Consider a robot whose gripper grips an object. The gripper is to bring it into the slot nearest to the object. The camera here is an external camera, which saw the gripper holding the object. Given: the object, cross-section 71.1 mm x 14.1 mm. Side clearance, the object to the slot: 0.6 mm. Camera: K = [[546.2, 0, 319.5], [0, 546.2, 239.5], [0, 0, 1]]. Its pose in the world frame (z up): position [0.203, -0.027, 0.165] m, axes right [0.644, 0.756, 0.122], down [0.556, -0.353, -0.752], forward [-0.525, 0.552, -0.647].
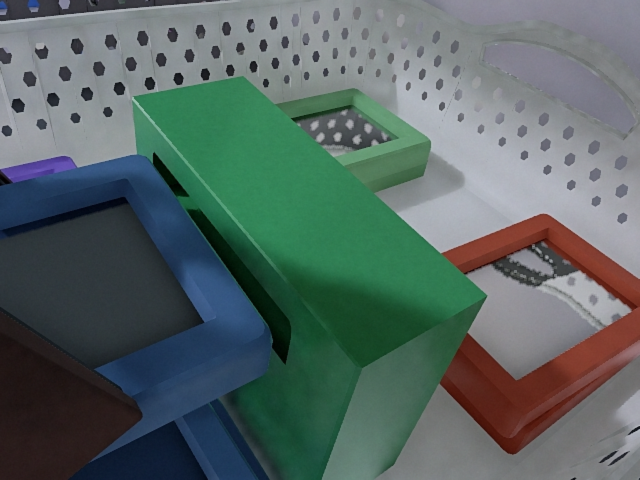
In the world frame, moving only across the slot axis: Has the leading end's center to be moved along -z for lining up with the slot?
yes
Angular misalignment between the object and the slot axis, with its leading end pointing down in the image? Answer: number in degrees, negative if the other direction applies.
+0.5
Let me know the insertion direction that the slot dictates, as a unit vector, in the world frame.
[0.06, 1.00, 0.00]
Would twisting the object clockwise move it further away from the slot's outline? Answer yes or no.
Yes
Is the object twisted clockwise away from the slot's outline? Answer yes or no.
Yes
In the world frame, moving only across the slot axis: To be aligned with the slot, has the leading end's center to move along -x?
yes
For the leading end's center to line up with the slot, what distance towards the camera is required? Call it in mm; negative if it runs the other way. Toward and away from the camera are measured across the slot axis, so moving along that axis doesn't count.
-2.7
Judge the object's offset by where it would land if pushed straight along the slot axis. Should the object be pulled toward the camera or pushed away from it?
pushed
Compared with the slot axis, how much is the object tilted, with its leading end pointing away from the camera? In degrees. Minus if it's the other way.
-1.2
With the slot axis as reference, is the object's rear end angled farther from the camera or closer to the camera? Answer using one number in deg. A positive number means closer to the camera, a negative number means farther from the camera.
-1.2
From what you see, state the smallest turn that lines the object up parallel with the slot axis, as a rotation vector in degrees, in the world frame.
[0, 0, 1]
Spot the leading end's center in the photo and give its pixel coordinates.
[203, 248]
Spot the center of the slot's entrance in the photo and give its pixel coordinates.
[212, 246]
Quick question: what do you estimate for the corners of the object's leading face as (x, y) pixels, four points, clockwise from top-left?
[146, 148], [279, 333], [272, 369], [149, 187]
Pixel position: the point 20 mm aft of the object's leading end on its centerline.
[125, 275]
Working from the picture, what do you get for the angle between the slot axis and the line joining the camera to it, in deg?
69.6
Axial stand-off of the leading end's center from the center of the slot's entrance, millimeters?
3.4 mm
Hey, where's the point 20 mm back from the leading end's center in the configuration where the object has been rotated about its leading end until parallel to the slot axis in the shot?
[126, 275]
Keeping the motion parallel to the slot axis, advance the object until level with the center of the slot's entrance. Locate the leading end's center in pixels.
[215, 244]
